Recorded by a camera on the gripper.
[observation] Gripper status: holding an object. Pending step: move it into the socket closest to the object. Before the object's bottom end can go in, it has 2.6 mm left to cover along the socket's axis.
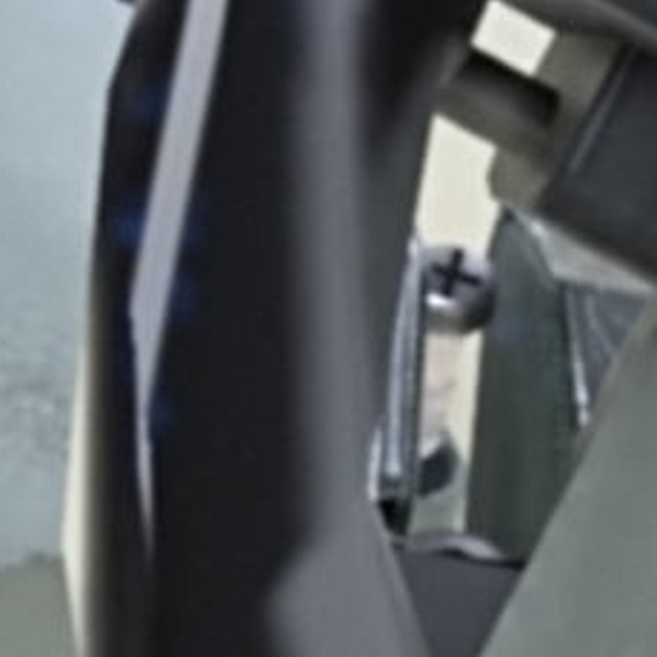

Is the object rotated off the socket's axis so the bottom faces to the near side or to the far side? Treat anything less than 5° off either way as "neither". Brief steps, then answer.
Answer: If it were straight, the object would be seen about 50° from end-on
It's seen about 30° from end-on
Its tail end leans 50 - 30 = 20° to the near side, so its bottom points to the far side
Answer: Far side
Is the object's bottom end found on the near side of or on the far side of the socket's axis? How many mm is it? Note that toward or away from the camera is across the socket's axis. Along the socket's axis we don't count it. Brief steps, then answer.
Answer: Bottom at (412, 439), socket at (404, 460)
Gap along the axis ≈ 2.6 mm
Pushed straight in, it lands at (406, 464)
Its miss has a component of 3.4 px to the near side
Scale that way ≈ 8.31 px/mm
Offset = 3.4 / 8.31 = 0.4 mm
Answer: 0.4 mm to the near side
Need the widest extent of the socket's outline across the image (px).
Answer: 105
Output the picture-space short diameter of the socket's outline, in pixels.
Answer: 68
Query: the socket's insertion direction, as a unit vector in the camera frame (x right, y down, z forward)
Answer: [-0.19, 0.74, 0.64]
